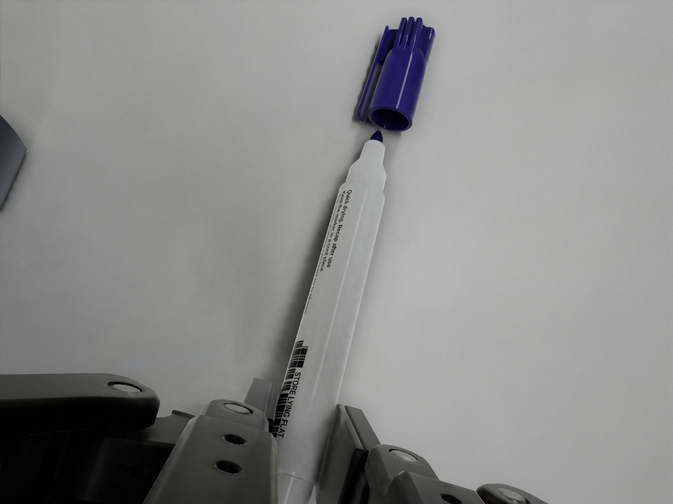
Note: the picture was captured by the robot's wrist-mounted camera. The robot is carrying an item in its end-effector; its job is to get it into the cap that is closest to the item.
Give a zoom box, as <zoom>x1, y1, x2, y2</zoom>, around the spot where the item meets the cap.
<zoom>320, 70, 450, 200</zoom>
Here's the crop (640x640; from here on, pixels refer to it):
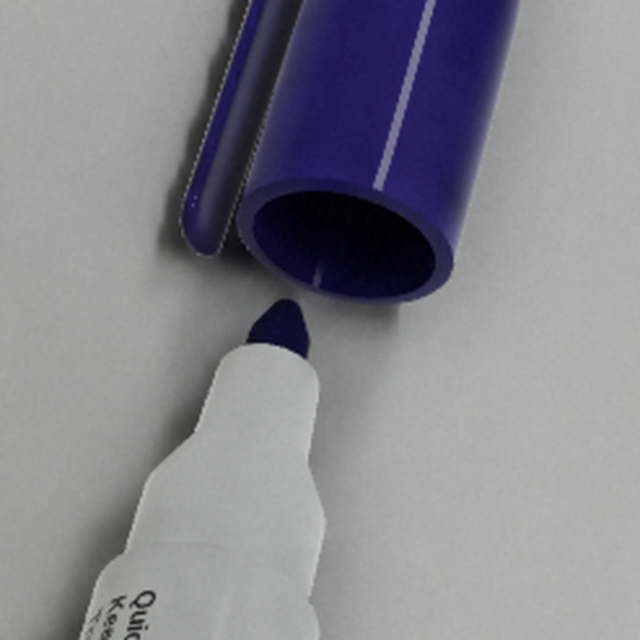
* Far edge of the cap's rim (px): (329, 291)
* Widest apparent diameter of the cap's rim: 188 px
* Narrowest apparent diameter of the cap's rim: 98 px
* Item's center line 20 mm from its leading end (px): (232, 517)
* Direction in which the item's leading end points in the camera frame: [0.23, -0.83, 0.50]
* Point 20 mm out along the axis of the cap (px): (271, 497)
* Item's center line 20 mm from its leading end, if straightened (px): (215, 554)
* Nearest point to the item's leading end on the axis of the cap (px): (329, 296)
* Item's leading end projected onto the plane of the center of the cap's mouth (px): (303, 254)
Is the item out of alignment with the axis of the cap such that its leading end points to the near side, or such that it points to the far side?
Far side
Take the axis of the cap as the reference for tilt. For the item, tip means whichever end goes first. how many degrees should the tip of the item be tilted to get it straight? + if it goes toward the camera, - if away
+15°
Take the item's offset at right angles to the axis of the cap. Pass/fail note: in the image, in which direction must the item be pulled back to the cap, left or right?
Right
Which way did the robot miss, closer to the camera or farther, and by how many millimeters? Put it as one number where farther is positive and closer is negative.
+2.5 mm
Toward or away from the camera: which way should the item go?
Toward the camera
